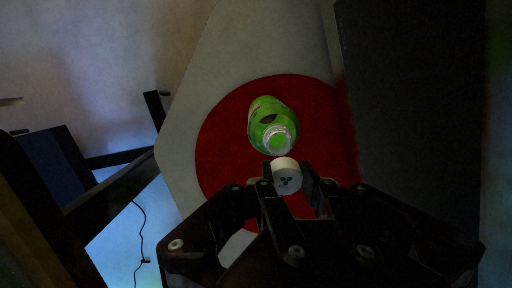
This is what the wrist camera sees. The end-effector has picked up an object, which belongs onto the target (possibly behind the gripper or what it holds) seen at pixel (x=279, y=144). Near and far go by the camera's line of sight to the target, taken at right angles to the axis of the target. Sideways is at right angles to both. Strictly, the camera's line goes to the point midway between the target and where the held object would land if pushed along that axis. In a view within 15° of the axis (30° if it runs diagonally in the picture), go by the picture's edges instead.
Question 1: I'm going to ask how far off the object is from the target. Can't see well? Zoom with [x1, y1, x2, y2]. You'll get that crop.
[230, 110, 340, 220]
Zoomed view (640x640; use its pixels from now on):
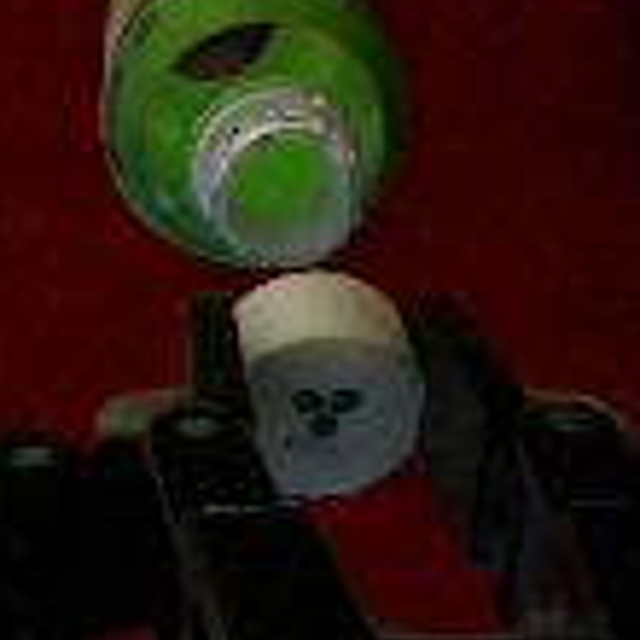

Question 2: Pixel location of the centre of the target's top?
(288, 199)

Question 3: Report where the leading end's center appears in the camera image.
(308, 350)

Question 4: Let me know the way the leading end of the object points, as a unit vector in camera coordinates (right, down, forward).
[-0.02, -0.47, 0.88]

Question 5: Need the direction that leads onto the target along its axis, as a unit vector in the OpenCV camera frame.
[-0.02, -0.31, 0.95]

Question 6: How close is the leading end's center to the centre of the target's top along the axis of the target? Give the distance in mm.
Unclear at this size: about 8 to 28 mm. A closer look would settle it.

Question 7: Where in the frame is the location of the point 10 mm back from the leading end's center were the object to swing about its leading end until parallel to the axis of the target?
(318, 379)

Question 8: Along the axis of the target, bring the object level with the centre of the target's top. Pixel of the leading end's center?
(291, 300)

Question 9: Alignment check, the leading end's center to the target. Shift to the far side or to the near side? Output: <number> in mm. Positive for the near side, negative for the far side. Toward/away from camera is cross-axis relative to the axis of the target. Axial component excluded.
+17.4

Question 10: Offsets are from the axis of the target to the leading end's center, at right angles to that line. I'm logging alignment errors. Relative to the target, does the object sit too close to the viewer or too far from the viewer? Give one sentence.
It sits too far from the viewer.

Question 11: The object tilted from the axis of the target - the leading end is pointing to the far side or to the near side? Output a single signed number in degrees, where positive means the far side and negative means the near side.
-9.3

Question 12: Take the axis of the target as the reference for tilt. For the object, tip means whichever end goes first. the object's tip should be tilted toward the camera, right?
no
